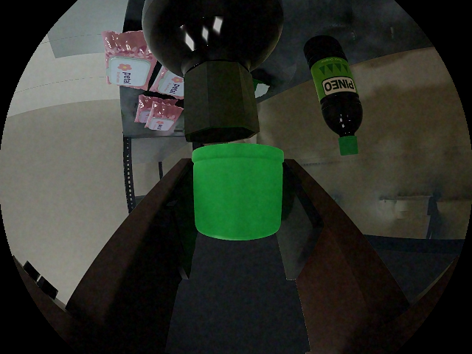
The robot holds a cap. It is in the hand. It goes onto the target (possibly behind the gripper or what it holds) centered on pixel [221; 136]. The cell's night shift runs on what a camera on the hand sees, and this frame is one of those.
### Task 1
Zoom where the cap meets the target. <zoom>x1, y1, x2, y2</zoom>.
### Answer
<zoom>150, 70, 340, 260</zoom>
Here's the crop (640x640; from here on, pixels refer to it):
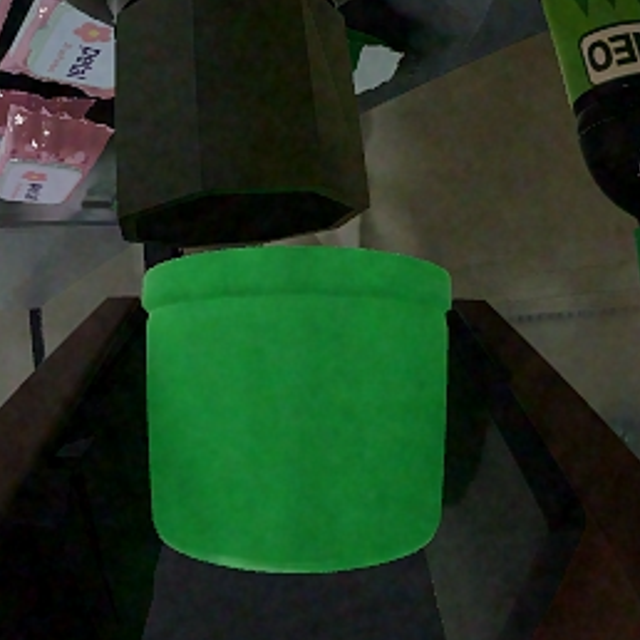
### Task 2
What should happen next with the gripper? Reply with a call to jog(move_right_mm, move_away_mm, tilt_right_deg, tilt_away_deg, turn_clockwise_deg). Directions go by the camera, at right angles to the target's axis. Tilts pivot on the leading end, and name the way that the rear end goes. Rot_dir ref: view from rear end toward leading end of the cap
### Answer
jog(-4.8, -2.2, 6, 4, 0)
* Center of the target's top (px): (241, 223)
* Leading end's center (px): (296, 280)
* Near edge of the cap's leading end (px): (303, 244)
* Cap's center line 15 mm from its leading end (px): (296, 431)
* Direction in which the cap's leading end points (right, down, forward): [0.00, -1.00, 0.03]
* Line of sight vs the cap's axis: 80.0 degrees
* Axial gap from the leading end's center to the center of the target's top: 6 mm
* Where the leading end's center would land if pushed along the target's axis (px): (291, 223)
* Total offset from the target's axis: 5 mm
